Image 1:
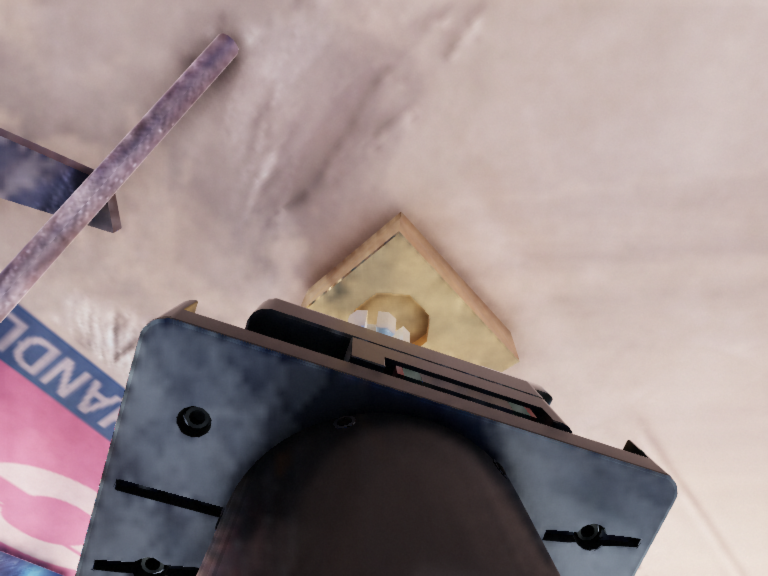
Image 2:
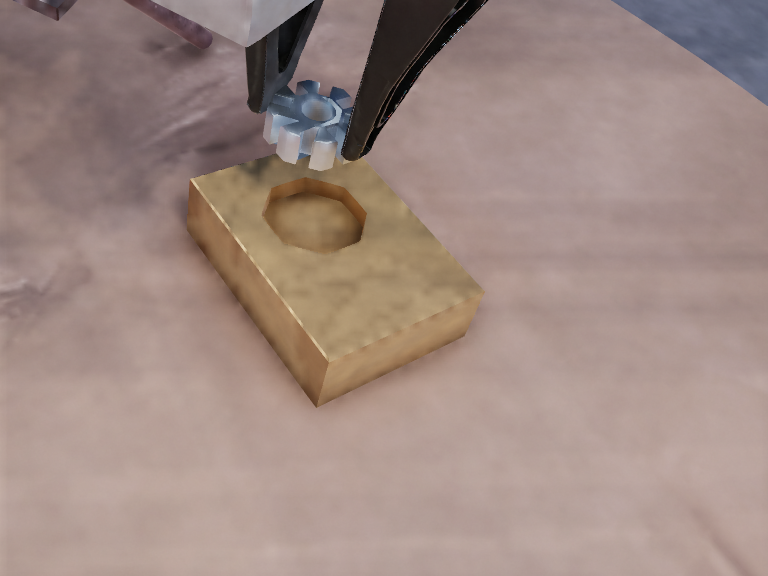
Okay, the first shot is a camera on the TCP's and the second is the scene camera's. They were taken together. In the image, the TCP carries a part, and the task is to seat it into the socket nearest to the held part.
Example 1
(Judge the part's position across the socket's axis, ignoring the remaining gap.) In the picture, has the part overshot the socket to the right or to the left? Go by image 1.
It has overshot to the left.
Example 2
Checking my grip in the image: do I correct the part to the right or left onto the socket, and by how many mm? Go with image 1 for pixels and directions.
Right, 7.4 mm
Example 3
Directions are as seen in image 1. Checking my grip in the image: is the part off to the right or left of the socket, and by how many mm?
Left, 7.4 mm
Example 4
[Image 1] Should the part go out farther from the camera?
Yes
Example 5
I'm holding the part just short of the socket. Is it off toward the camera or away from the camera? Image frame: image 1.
It's off toward the camera.
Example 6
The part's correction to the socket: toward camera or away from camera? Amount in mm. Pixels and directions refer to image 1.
Away from camera, 7.9 mm.
